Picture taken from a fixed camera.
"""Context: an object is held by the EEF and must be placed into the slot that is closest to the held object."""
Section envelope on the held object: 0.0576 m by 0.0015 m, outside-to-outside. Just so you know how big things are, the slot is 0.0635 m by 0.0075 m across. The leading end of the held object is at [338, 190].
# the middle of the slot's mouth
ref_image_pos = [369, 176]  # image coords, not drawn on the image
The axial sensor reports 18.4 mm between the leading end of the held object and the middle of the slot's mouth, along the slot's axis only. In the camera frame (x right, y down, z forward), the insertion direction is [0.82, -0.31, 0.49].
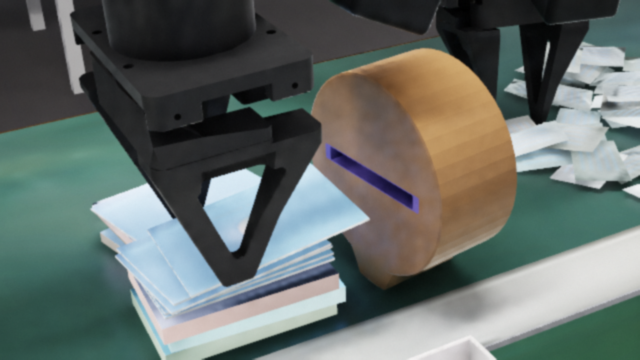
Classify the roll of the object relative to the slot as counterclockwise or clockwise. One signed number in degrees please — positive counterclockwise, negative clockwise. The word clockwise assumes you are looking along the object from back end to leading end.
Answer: -1
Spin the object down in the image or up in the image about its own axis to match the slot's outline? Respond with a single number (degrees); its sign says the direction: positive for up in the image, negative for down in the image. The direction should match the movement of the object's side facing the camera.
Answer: +1
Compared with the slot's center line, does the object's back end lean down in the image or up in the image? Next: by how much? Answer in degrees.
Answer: down, 1°
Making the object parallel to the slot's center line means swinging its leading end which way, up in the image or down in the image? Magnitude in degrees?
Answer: down, 1°
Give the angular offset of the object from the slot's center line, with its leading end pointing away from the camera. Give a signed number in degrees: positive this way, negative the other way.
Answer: -11
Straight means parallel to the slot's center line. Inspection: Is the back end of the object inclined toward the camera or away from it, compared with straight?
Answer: The back end is inclined 11° away from the camera.
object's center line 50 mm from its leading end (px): [242, 230]
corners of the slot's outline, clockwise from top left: [330, 146], [412, 195], [412, 209], [330, 159]
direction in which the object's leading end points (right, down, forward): [0.88, -0.36, 0.32]
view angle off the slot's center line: 58°
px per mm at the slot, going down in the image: 2.1
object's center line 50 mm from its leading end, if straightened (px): [247, 226]
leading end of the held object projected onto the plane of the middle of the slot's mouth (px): [370, 177]
